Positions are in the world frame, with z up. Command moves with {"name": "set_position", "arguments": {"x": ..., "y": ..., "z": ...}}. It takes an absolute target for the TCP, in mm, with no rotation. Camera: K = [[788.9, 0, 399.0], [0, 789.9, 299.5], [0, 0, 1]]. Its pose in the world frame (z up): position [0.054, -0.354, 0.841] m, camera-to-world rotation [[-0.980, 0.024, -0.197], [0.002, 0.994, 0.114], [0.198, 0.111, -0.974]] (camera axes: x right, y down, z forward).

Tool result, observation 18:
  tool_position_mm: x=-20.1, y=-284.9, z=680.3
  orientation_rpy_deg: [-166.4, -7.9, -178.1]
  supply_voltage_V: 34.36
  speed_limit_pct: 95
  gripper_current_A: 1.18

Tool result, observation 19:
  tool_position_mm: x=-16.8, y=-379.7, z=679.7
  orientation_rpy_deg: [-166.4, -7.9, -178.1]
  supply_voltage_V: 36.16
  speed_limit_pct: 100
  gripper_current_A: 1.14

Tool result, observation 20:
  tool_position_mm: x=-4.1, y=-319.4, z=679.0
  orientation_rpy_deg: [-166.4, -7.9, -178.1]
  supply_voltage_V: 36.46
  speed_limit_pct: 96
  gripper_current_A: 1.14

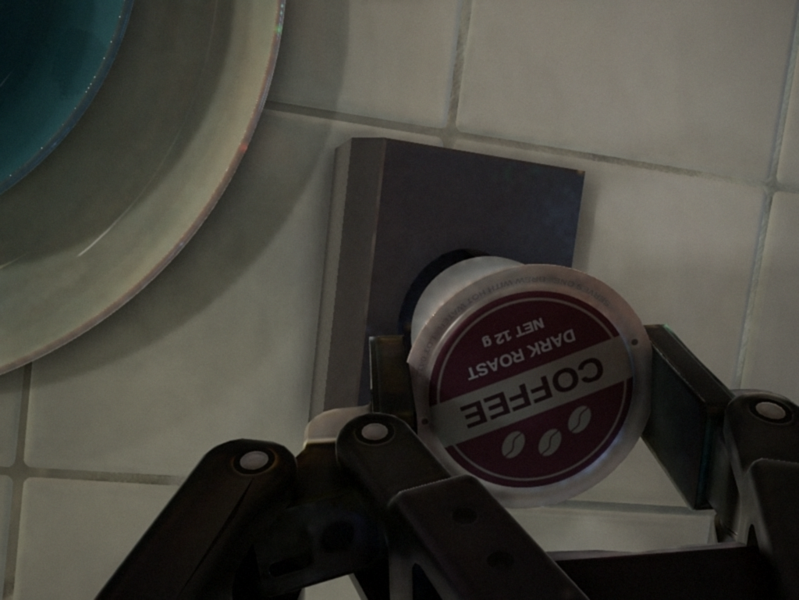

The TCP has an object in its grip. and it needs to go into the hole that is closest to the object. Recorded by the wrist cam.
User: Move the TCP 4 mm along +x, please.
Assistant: {"name": "set_position", "arguments": {"x": -0.1, "y": -319.4, "z": 679.0}}

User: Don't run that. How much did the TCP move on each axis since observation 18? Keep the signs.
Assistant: x=16.0, y=-34.5, z=-1.3
